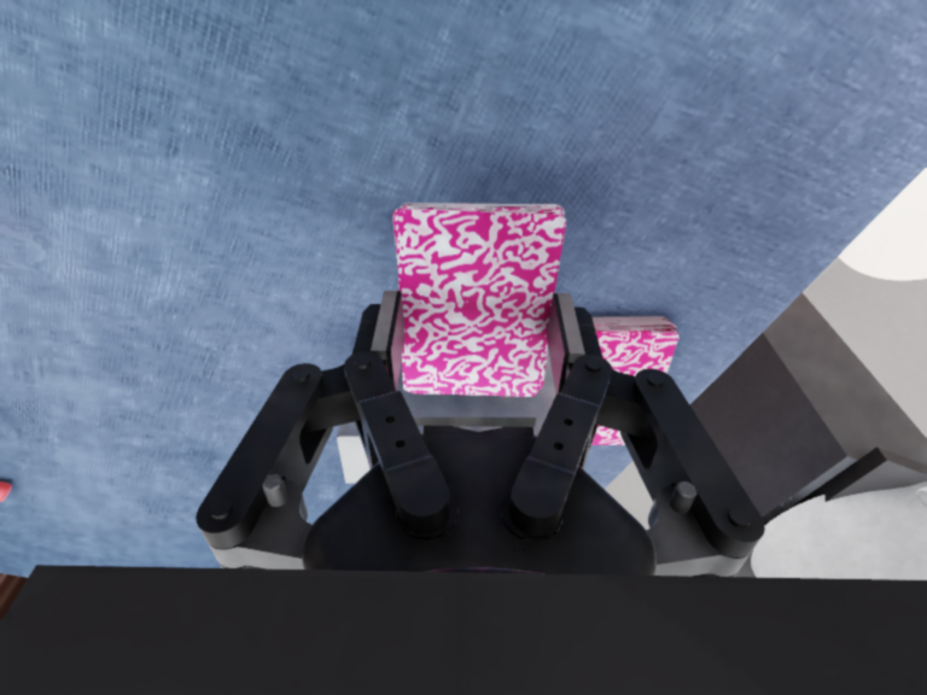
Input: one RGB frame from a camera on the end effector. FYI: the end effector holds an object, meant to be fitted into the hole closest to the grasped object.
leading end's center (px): (473, 392)
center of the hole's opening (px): (472, 421)
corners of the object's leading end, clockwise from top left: (411, 387), (536, 389), (537, 397), (410, 395)
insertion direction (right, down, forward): [-0.02, 0.77, 0.64]
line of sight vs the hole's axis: 42°
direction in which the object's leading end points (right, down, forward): [-0.01, 0.76, 0.65]
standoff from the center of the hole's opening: 19.7 mm
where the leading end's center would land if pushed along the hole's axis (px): (472, 422)
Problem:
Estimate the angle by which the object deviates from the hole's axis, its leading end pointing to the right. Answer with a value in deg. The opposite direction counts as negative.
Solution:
1
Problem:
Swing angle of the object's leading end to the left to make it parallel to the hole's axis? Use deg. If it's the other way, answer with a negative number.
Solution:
1
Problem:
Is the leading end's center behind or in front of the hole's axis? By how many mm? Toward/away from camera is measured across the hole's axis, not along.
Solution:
in front, 0.5 mm
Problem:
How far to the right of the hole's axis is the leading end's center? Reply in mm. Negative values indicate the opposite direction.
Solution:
-0.2
